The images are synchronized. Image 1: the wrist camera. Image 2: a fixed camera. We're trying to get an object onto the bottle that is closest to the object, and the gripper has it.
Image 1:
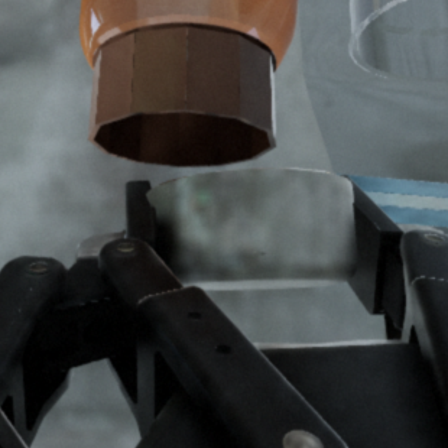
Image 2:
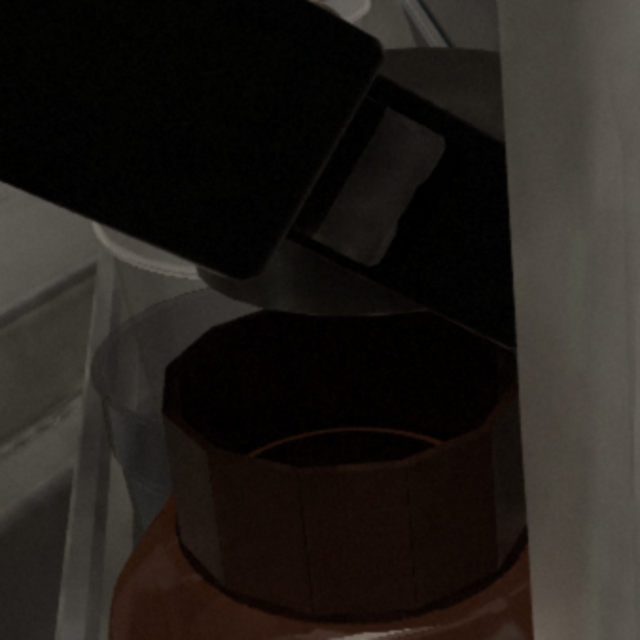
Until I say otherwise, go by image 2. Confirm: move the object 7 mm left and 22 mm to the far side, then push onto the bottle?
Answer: Not yet. That move goes the wrong way. Swing the object's back end 4 degrees to the near side, pivoting on its leading end. Move the object 7 mm left and 22 mm to the near side. Then push it straight on.
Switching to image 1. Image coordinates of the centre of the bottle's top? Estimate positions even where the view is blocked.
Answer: (180,143)
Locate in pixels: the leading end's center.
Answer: (245,192)
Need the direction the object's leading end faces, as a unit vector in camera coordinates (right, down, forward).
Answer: [-0.01, -0.94, 0.34]
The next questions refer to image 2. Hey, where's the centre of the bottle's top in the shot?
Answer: (336,373)
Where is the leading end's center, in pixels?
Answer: (380,243)
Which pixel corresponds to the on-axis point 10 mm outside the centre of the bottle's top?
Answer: (330,305)
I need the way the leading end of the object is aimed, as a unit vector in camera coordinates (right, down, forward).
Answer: [0.15, 0.95, 0.28]
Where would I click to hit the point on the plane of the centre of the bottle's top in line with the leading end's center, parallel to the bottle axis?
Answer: (384,298)
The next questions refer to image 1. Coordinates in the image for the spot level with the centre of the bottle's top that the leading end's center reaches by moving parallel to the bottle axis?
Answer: (244,160)
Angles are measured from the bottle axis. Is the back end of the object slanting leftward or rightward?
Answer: It slants rightward.
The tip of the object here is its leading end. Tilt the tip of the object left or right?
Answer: Right
